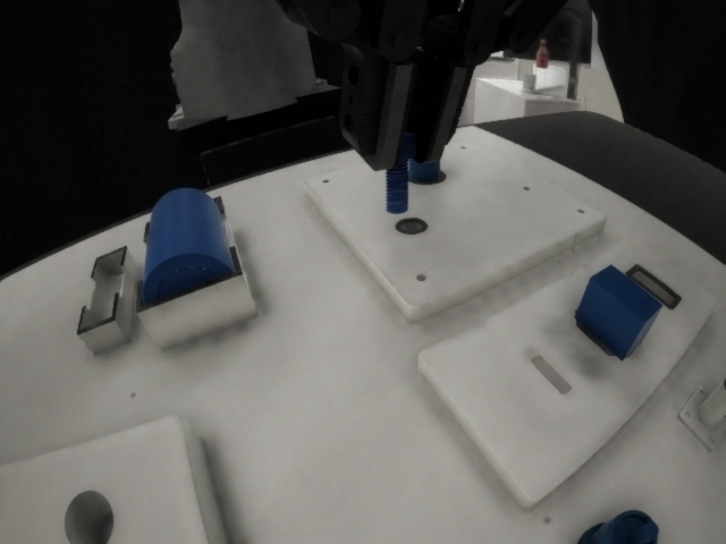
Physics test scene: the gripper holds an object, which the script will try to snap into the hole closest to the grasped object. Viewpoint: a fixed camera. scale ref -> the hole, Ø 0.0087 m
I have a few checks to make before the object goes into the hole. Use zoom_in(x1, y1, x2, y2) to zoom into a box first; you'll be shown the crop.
zoom_in(320, 120, 460, 260)
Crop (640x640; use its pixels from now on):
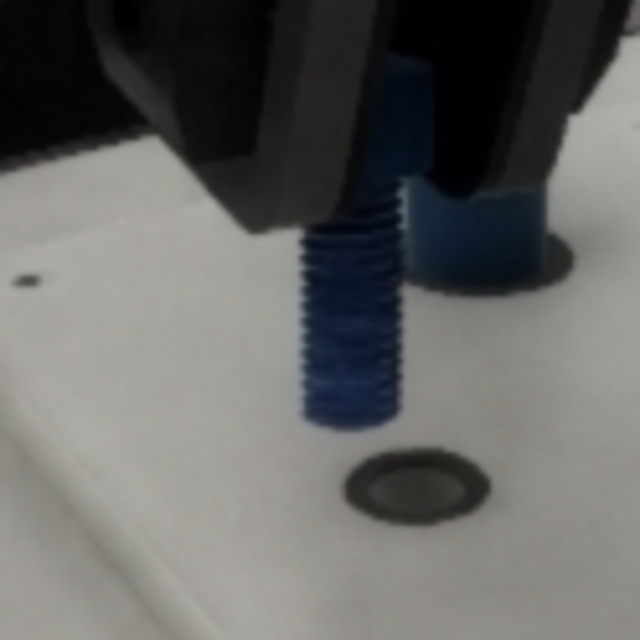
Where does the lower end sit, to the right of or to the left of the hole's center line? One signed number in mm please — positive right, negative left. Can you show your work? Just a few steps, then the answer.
Lower end at (351, 414), hole at (416, 485)
Gap along the axis ≈ 11.3 mm
Pushed straight in, it lands at (355, 530)
Its miss has a component of 61.8 px left
Scale that way ≈ 11.51 px/mm
Offset = 61.8 / 11.51 = 5.4 mm
So: -5.4
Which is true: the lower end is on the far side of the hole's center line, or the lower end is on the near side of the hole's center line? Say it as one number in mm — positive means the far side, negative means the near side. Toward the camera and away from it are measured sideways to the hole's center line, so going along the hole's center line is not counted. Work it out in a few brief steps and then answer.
Lower end at (351, 414), hole at (416, 485)
Gap along the axis ≈ 11.3 mm
Pushed straight in, it lands at (355, 530)
Its miss has a component of 44.1 px to the near side
Scale that way ≈ 6.33 px/mm
Offset = 44.1 / 6.33 = 7.0 mm
So: -7.0
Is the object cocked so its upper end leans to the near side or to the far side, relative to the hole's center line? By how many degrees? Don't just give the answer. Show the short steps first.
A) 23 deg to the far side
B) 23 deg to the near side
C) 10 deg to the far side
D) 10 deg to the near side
Lower end at (351, 414)
10 mm back along its center line: (351, 295)
If it were straight, that would be at (347, 303)
The difference has a component of 9.8 px to the far side
At about 5.56 px/mm, that's 9.8 / 5.56 = 1.8 mm
Its upper end leans asin(1.8 / 10) = 10° that way, so its lower end points to the near side
So: C
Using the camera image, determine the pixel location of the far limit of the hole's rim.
(415, 459)
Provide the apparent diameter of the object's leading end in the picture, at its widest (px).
100 px
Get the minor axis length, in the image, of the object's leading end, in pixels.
34 px
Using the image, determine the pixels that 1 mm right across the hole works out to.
11.3
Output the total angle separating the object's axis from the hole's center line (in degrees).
10 deg
